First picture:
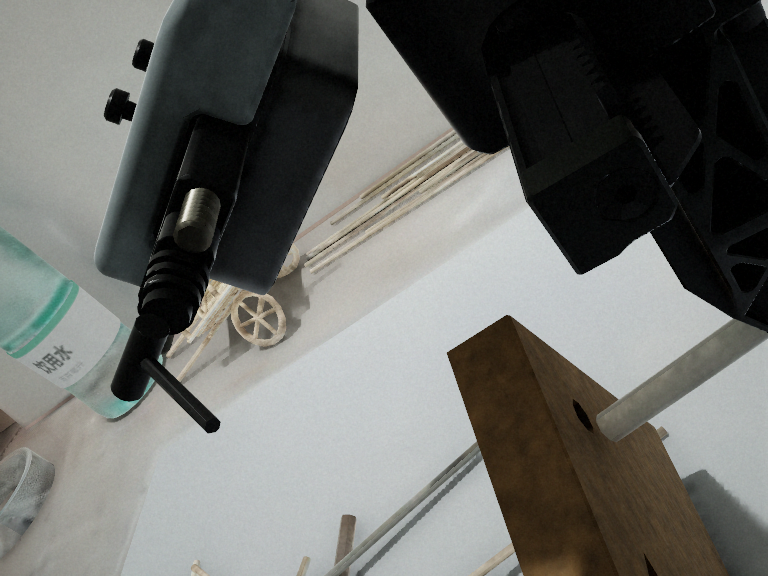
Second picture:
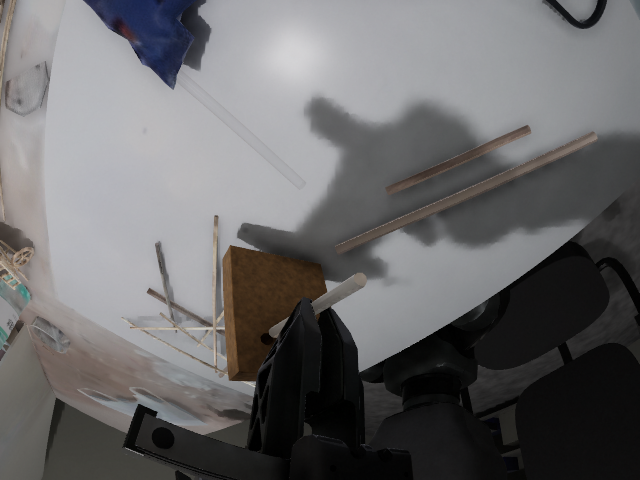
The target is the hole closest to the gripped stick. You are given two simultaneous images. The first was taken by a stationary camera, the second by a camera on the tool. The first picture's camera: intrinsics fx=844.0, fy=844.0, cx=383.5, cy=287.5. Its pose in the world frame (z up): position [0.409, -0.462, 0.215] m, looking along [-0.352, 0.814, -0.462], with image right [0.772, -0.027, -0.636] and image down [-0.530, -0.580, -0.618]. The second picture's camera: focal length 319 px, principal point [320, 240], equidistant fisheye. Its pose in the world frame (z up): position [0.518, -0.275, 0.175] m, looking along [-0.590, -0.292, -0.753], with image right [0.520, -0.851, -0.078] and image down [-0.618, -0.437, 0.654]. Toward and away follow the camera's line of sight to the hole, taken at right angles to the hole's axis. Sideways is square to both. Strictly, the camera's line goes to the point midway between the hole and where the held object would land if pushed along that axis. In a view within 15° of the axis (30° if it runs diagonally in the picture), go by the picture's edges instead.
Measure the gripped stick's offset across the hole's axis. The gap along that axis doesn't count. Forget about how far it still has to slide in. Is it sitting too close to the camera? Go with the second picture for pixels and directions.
No
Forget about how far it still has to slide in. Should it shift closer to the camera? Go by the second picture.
Yes
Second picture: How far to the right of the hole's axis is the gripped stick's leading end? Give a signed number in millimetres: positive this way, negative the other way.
+0.1
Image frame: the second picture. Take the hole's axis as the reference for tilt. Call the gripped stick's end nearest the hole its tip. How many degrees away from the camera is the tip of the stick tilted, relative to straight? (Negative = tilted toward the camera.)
8°
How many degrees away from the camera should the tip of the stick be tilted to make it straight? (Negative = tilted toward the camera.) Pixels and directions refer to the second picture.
-8°
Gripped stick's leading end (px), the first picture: [606, 428]
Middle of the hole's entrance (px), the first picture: [582, 416]
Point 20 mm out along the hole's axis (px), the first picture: [662, 372]
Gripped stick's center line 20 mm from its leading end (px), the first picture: [678, 378]
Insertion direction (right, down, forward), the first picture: [-0.77, 0.53, 0.35]
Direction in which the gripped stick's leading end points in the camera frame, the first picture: [-0.64, 0.61, 0.46]
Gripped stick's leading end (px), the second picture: [274, 332]
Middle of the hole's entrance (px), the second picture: [267, 339]
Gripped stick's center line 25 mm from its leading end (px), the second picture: [293, 320]
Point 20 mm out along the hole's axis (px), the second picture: [281, 324]
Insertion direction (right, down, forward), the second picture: [-0.52, 0.62, 0.59]
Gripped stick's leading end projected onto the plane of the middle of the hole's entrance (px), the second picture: [272, 334]
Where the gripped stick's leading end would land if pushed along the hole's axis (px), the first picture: [595, 434]
